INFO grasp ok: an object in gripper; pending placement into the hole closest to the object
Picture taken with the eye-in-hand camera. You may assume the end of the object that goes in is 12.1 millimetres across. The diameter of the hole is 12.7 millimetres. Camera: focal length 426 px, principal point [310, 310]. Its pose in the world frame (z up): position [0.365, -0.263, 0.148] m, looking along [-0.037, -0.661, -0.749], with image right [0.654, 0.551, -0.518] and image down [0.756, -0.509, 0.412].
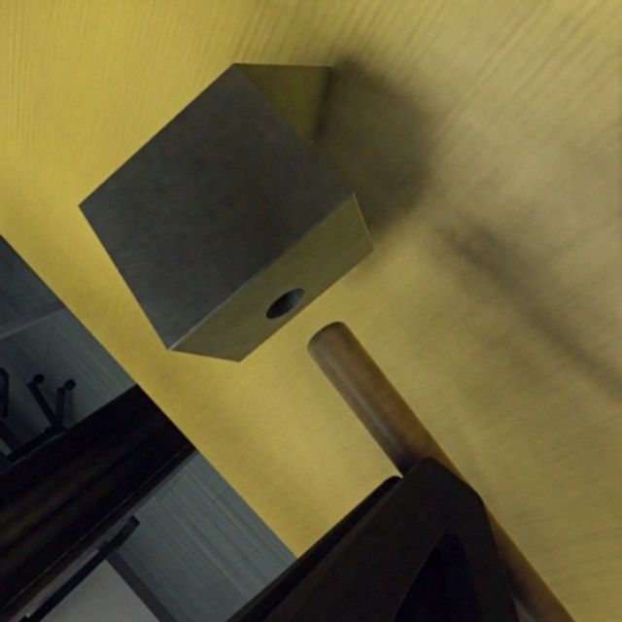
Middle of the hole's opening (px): [285, 304]
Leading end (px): [322, 333]
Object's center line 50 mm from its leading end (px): [459, 509]
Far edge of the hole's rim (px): [290, 310]
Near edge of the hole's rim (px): [279, 297]
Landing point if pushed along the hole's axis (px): [289, 290]

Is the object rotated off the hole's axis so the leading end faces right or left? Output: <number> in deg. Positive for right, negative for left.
0

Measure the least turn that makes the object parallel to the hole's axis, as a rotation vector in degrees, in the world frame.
[0, 0, 0]

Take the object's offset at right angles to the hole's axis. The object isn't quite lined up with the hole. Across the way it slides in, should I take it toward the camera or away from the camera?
away

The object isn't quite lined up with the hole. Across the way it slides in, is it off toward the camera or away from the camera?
toward

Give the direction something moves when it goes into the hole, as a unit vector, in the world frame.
[-0.96, -0.15, -0.24]

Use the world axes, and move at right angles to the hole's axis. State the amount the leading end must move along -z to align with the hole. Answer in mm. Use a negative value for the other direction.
2

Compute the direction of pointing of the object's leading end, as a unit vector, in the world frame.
[-0.96, -0.15, -0.24]
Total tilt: 0°
